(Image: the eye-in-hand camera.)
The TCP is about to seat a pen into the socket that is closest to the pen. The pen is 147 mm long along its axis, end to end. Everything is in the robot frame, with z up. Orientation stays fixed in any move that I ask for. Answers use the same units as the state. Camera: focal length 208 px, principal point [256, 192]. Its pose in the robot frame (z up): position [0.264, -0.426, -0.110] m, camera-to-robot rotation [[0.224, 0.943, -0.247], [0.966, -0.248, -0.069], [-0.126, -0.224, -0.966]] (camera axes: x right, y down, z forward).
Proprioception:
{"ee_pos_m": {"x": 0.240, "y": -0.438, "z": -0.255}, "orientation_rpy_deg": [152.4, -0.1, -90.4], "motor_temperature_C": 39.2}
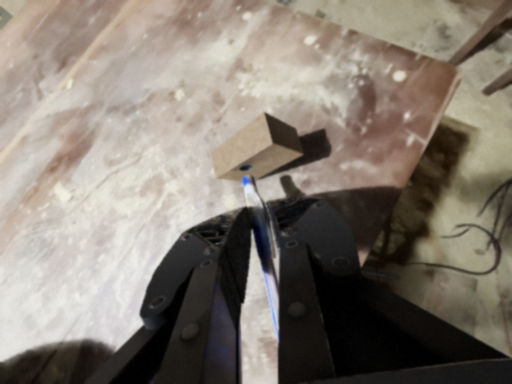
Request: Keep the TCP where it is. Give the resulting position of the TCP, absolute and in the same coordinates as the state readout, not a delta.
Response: {"x": 0.240, "y": -0.438, "z": -0.255}
